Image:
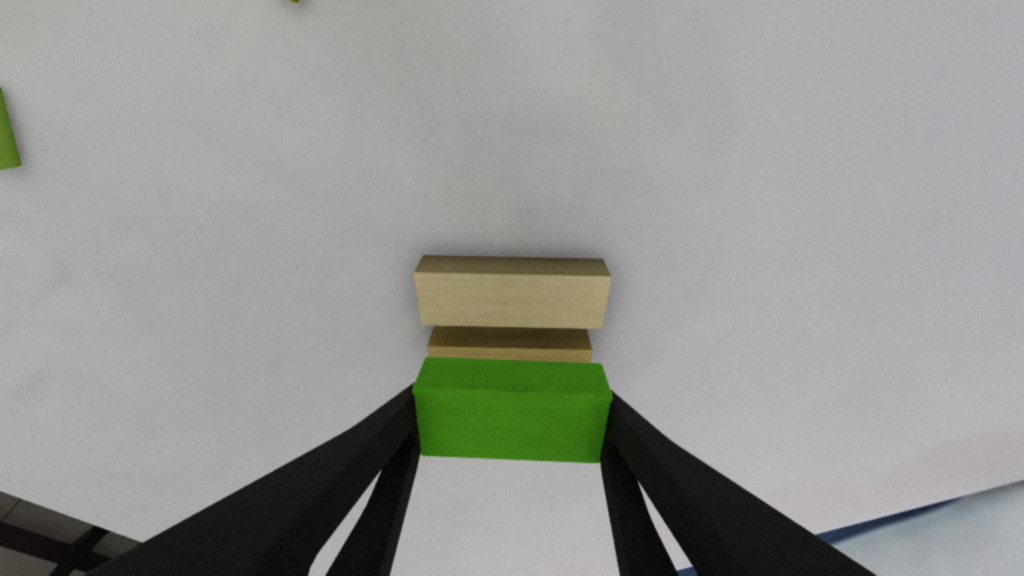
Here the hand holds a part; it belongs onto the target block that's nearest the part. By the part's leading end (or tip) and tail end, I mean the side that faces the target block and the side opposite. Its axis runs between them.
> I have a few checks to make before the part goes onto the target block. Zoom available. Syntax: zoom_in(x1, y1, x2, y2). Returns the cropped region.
zoom_in(300, 170, 620, 490)
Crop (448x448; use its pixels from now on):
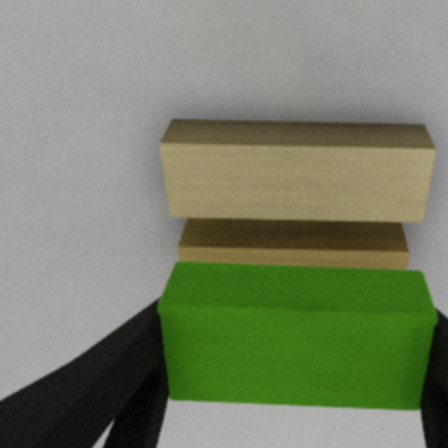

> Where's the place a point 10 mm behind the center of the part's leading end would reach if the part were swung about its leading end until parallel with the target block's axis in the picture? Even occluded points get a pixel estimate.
[296, 347]

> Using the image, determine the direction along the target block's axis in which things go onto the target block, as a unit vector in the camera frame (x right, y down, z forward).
[0.02, -0.52, 0.85]

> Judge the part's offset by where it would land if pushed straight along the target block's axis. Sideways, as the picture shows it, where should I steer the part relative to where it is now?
Further left

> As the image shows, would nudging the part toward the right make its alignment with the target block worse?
Yes

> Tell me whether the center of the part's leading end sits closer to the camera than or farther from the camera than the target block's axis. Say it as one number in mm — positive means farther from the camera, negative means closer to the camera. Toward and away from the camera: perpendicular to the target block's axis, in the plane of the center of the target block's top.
16.1

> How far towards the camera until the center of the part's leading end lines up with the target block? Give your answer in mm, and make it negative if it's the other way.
16.1

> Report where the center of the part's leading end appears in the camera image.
[297, 312]

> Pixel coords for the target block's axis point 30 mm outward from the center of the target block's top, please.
[294, 260]

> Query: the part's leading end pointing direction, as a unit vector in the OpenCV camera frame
[0.03, -0.43, 0.90]

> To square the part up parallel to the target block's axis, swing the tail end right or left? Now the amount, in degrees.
Right, 1°

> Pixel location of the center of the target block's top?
[296, 185]

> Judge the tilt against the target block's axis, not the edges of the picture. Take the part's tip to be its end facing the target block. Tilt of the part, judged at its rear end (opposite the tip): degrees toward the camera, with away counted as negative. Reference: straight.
6°

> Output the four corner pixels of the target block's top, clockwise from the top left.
[157, 142], [437, 148], [423, 223], [168, 218]

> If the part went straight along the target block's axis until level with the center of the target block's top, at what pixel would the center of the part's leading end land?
[298, 231]

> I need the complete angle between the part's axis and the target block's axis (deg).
6°
